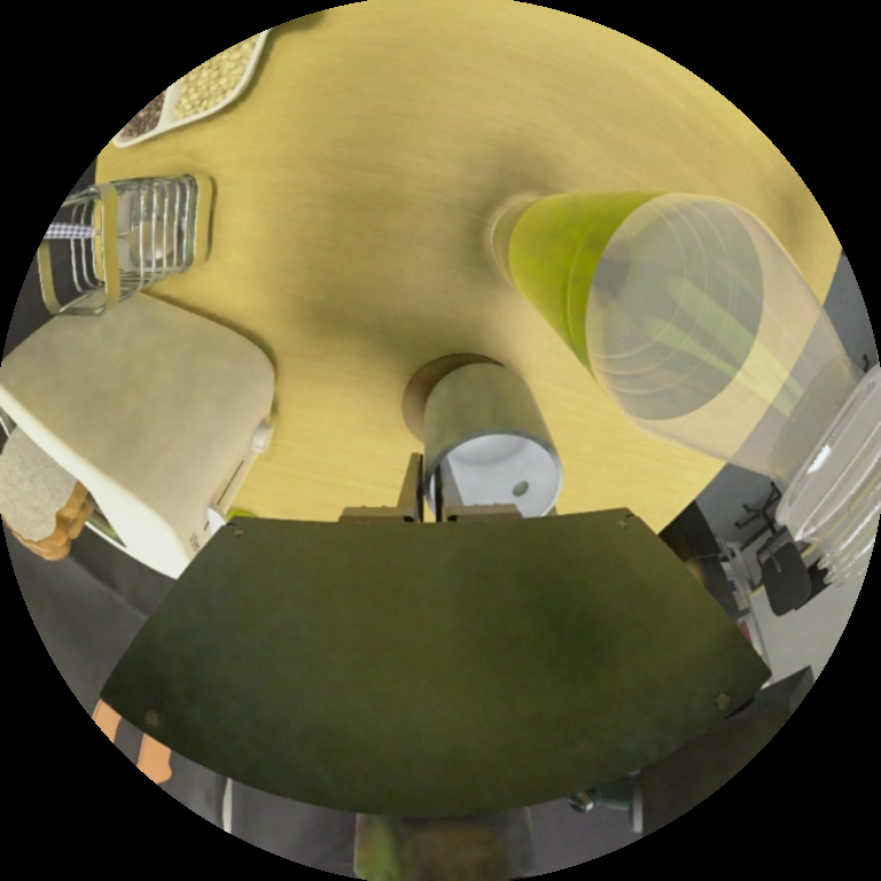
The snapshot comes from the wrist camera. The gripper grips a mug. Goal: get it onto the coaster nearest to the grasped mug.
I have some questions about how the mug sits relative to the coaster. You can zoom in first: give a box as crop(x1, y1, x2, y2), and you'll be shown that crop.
crop(310, 240, 640, 570)
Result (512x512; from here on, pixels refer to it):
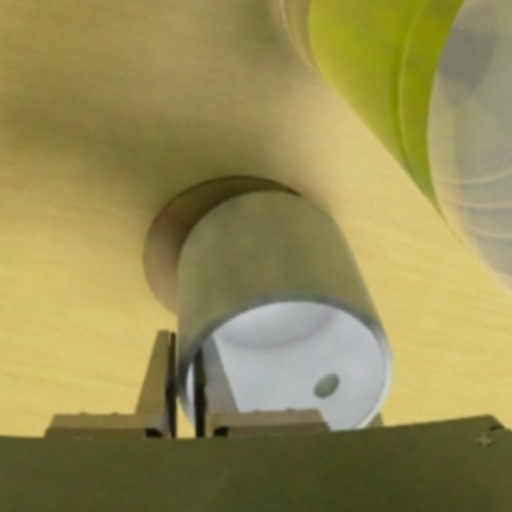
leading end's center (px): (266, 274)
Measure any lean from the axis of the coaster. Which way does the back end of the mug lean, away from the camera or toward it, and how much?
Toward the camera, 10 degrees.
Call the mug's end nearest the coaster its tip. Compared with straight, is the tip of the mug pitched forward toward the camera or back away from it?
The tip is pitched back away from the camera.
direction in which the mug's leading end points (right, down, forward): [0.03, -0.52, 0.85]
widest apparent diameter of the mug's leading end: 172 px
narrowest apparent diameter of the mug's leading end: 153 px
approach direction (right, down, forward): [0.00, -0.66, 0.75]
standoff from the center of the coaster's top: 11.6 mm
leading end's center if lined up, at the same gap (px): (239, 278)
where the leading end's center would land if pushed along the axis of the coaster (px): (263, 261)
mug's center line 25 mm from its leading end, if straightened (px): (271, 306)
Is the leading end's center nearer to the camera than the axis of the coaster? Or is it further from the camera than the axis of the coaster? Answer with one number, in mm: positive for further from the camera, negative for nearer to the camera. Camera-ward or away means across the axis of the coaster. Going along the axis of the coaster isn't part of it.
-0.2
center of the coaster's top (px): (238, 264)
